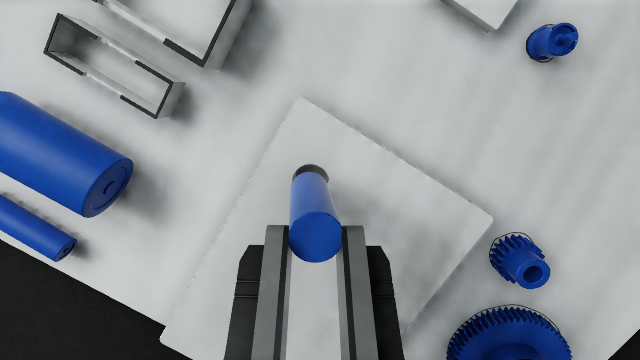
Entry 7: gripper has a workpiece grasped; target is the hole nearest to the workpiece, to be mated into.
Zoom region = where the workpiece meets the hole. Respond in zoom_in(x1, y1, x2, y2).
zoom_in(270, 130, 380, 240)
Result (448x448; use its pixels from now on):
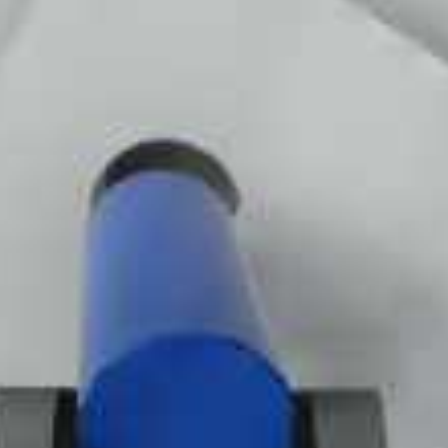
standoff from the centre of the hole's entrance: 12 mm
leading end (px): (159, 243)
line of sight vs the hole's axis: 16°
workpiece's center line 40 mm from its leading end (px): (180, 390)
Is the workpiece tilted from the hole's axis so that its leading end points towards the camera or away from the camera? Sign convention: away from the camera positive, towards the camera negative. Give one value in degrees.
2
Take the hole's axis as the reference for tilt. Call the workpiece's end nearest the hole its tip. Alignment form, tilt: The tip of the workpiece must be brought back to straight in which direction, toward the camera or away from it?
The tip must be brought back 2° toward the camera.
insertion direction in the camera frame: [0.04, -0.26, 0.97]
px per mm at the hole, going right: 8.9
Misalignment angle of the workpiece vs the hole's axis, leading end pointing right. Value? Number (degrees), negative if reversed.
-6
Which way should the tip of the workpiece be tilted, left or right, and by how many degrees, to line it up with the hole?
Right, 6 degrees
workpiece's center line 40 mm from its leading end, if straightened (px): (119, 391)
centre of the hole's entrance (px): (165, 213)
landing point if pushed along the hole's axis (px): (167, 213)
